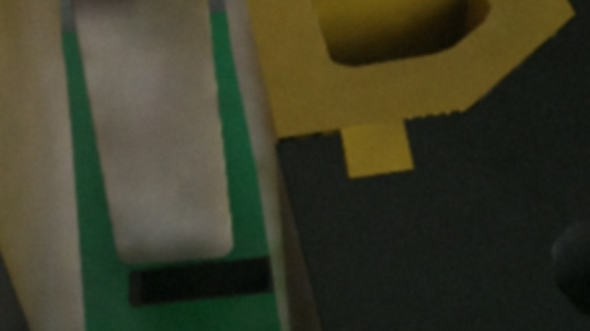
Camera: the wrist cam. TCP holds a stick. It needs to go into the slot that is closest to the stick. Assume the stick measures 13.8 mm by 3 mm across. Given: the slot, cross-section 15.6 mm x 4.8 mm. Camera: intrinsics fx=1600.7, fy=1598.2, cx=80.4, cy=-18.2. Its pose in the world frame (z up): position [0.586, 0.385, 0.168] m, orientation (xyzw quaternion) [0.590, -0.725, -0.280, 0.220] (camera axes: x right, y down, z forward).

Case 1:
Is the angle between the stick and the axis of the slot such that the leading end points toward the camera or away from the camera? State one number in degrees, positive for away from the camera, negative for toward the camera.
1
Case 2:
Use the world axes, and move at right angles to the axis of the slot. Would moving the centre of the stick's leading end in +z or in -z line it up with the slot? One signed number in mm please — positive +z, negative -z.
1.9
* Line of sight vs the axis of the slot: 38°
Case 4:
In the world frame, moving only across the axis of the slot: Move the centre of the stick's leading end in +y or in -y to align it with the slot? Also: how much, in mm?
-y, 2.7 mm
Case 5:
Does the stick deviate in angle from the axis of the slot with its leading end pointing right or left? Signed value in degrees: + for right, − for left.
-4
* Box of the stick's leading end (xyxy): [118, 238, 233, 267]
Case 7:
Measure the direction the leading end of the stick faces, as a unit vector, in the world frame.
[-1.00, 0.08, -0.01]
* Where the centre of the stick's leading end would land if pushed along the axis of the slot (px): (180, 270)
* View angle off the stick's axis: 38°
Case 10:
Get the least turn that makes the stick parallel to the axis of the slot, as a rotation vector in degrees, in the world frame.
[0, 1, 5]
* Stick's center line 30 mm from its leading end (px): (150, 79)
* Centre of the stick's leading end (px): (175, 252)
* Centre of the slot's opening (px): (203, 281)
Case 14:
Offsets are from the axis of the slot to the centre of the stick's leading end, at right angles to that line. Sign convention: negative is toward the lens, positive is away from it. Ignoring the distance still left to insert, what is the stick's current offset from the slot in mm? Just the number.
2.4
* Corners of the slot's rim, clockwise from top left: (139, 272), (267, 258), (269, 290), (139, 303)
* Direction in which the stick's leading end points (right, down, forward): [0.13, 0.73, 0.67]
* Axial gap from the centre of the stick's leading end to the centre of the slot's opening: 3.6 mm
